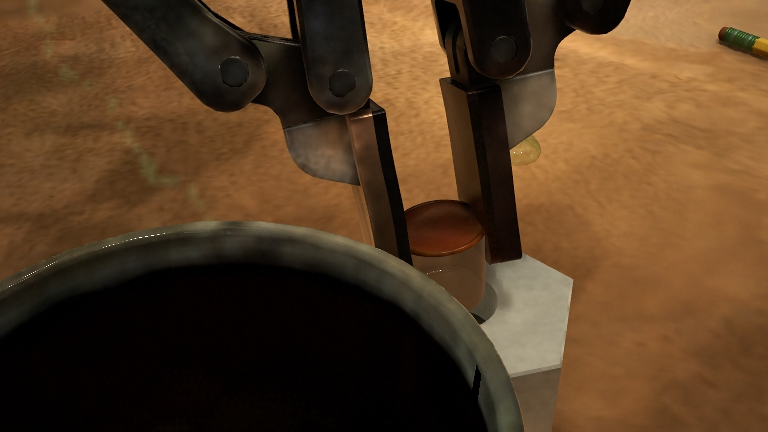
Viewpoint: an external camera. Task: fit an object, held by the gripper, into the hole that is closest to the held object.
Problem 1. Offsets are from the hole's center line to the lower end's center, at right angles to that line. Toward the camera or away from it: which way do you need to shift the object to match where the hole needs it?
Away

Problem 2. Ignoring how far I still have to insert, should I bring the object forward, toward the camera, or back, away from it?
I should bring it back.

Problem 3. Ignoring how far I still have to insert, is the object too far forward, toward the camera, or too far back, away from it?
It's too far forward.

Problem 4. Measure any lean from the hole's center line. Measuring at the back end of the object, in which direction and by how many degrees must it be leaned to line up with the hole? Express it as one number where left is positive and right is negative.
-6°

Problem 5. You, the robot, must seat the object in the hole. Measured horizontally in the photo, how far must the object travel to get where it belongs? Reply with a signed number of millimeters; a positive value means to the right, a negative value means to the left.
+2.1 mm

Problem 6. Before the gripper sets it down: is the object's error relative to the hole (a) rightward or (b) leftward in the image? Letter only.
b

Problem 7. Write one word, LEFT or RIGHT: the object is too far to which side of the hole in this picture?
LEFT
